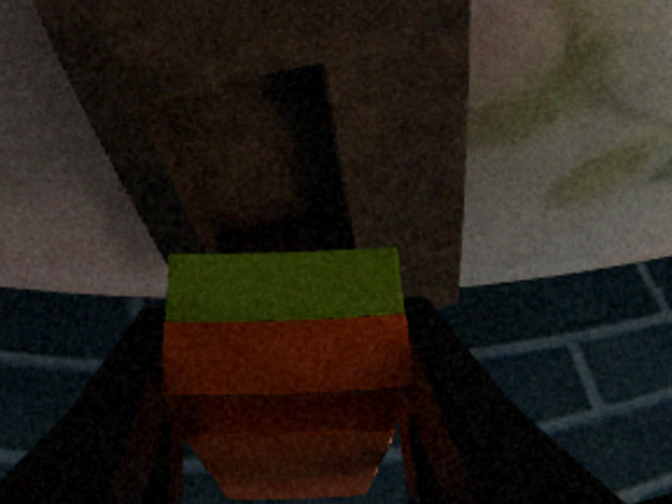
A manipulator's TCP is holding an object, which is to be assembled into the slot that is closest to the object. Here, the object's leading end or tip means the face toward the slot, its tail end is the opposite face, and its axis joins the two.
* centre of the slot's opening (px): (263, 193)
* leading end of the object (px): (288, 334)
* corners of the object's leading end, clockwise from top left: (167, 253), (397, 245), (367, 382), (217, 387)
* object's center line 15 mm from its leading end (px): (291, 417)

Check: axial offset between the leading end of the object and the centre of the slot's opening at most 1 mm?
no
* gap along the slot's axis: 29.7 mm
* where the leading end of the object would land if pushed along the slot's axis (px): (266, 198)
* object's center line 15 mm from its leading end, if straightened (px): (302, 415)

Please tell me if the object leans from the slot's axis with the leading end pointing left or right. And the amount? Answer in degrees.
7° right

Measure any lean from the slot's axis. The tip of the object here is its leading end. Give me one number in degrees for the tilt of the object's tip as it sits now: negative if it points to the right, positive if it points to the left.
-7°

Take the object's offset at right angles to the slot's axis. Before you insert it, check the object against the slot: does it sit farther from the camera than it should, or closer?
Farther

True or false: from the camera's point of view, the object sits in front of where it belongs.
False

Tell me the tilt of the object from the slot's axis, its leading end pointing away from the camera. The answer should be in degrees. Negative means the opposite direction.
-4

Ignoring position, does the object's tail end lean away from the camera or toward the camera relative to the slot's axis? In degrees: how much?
4° away

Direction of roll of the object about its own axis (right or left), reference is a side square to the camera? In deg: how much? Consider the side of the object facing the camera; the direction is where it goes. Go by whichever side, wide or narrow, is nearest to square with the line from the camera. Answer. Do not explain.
1° left

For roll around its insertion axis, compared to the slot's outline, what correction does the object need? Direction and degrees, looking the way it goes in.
Counterclockwise 7°
